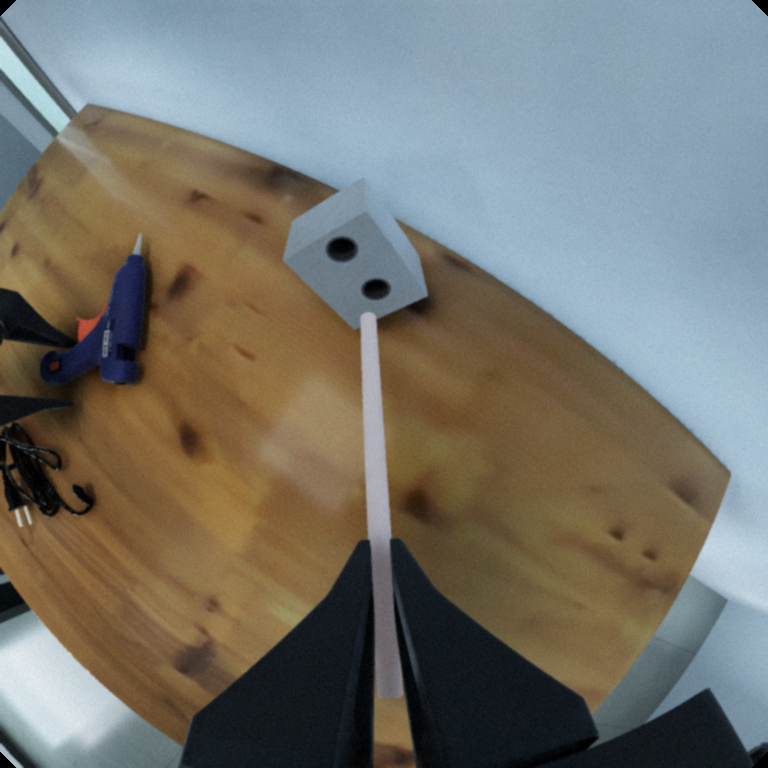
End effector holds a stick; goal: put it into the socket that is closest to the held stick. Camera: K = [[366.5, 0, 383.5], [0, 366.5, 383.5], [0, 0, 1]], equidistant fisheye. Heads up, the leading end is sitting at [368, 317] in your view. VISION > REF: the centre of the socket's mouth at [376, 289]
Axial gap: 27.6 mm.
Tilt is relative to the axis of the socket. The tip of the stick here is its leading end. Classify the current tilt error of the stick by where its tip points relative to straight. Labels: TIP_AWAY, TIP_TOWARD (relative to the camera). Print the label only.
TIP_AWAY

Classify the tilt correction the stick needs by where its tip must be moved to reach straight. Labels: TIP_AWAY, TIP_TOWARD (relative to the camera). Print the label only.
TIP_TOWARD

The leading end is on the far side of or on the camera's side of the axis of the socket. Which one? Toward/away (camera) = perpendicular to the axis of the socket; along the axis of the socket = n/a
camera's side

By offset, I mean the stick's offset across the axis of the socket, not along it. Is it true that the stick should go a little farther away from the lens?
Yes

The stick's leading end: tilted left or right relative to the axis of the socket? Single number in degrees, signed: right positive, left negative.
0.2
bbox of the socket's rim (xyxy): [363, 280, 388, 298]
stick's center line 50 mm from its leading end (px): [372, 406]
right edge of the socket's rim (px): [388, 288]
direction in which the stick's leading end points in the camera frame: [-0.06, -0.79, 0.61]
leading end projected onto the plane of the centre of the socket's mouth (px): [366, 279]
